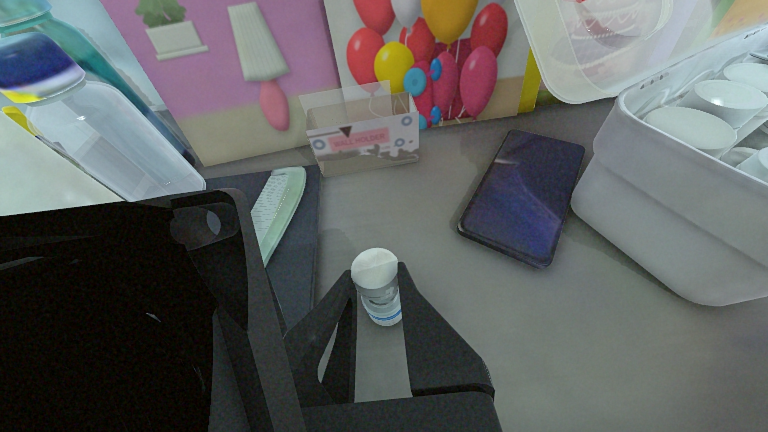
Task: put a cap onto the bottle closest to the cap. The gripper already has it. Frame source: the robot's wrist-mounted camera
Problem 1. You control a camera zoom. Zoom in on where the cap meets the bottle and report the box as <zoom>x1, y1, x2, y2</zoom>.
<zoom>330, 220, 430, 320</zoom>
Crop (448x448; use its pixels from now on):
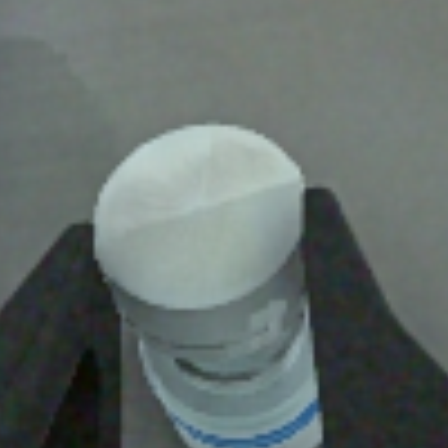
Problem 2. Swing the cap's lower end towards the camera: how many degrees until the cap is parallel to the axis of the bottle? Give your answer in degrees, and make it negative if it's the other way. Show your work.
If it were straight, the cap would be seen about 23° from end-on
It's seen about 32° from end-on
Its upper end leans 32 - 23 = 9° away from the camera, so its lower end points towards the camera
Answer: -9
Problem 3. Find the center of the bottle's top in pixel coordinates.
(229, 307)
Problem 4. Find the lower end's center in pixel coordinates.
(214, 261)
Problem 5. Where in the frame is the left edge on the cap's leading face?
(113, 297)
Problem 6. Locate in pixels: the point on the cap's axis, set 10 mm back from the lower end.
(201, 218)
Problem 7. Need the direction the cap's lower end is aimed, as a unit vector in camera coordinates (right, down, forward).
[0.15, 0.70, 0.70]
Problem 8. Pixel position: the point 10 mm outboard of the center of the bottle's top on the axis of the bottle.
(220, 281)
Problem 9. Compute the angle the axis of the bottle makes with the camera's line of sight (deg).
21°
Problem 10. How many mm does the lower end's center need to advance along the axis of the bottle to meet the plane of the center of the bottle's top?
16.5 mm
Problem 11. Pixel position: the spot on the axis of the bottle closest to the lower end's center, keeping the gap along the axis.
(214, 263)
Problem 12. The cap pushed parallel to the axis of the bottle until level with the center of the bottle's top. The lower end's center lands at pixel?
(229, 305)
